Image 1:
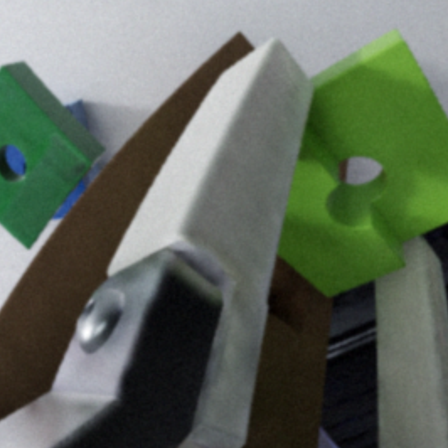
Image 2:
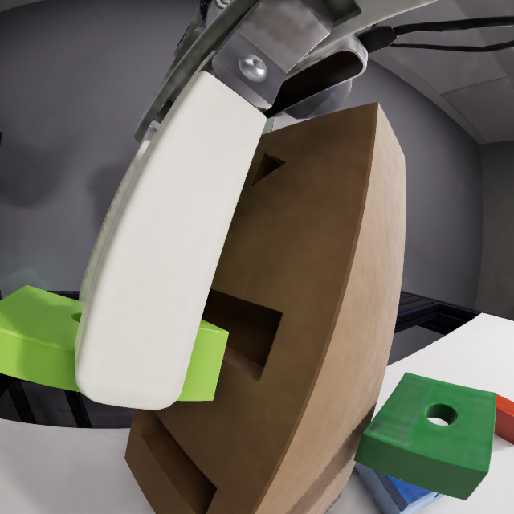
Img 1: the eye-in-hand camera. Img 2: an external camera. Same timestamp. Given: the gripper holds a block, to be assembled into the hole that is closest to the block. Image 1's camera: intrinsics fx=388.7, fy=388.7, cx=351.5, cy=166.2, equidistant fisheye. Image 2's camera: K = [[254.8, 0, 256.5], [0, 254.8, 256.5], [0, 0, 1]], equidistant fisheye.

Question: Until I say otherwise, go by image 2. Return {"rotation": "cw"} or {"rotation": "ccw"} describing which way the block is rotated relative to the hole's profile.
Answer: {"rotation": "ccw"}
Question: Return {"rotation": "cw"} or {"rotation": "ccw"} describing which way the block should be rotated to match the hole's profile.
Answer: {"rotation": "cw"}
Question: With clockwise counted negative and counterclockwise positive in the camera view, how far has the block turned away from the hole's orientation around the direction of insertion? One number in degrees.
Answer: +3°
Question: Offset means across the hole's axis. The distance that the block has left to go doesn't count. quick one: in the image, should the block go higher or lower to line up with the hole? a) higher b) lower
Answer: a
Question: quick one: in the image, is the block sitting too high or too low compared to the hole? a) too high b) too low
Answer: b
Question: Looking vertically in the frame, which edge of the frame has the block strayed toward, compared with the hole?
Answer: The bottom edge
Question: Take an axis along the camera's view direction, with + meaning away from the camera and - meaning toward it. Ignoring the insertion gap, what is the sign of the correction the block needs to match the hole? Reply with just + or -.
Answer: -
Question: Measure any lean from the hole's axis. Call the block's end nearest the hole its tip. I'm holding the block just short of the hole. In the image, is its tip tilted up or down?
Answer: Up
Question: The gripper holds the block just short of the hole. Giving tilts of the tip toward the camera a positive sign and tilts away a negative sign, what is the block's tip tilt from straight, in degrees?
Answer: +5°
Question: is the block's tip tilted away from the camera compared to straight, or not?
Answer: no
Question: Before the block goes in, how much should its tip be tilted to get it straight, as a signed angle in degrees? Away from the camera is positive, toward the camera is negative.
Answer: +5°
